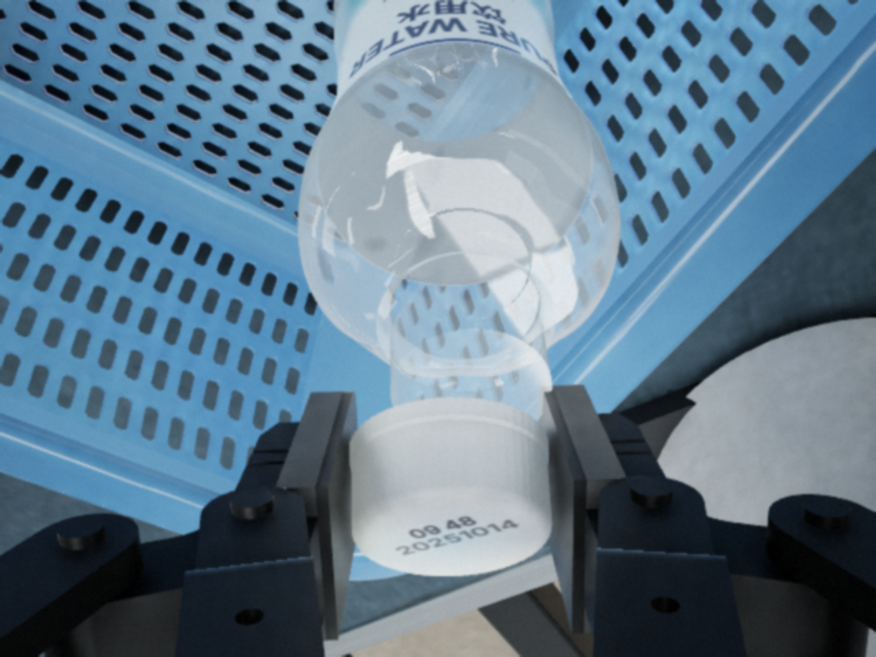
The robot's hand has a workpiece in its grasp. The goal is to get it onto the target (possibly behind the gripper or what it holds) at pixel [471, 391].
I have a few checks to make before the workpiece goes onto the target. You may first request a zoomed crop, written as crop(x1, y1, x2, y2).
crop(280, 280, 650, 650)
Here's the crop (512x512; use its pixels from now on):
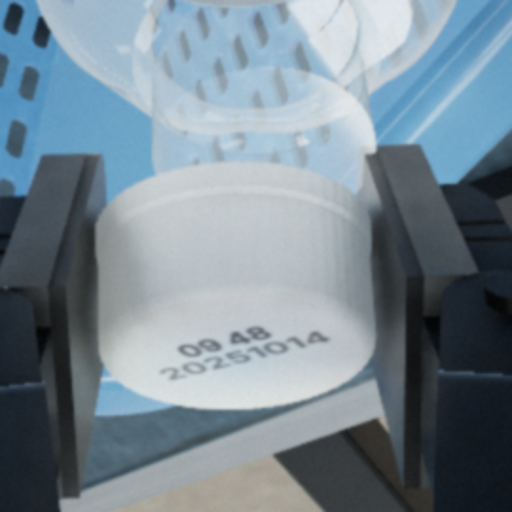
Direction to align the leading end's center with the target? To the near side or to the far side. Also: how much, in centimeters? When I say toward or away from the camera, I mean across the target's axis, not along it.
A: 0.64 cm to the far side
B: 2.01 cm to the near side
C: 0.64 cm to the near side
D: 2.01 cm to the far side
C
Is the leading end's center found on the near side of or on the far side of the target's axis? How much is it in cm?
far side, 0.64 cm
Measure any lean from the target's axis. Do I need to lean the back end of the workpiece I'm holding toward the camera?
Yes.
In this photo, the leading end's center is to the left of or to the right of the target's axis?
left
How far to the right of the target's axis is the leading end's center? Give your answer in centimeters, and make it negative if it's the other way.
-0.40
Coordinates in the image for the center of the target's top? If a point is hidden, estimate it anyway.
[263, 153]
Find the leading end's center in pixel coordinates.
[232, 233]
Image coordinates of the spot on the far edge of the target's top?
[267, 232]
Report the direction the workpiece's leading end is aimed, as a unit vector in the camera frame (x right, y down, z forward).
[-0.03, -0.81, 0.59]
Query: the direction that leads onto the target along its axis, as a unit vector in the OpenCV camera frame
[-0.03, -0.63, 0.78]
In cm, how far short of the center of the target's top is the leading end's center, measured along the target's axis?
0.57 cm
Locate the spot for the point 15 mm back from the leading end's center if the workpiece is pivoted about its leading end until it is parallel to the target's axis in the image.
[237, 340]
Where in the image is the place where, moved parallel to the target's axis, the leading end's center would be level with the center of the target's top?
[231, 197]
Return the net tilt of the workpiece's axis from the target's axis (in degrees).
14.7 degrees
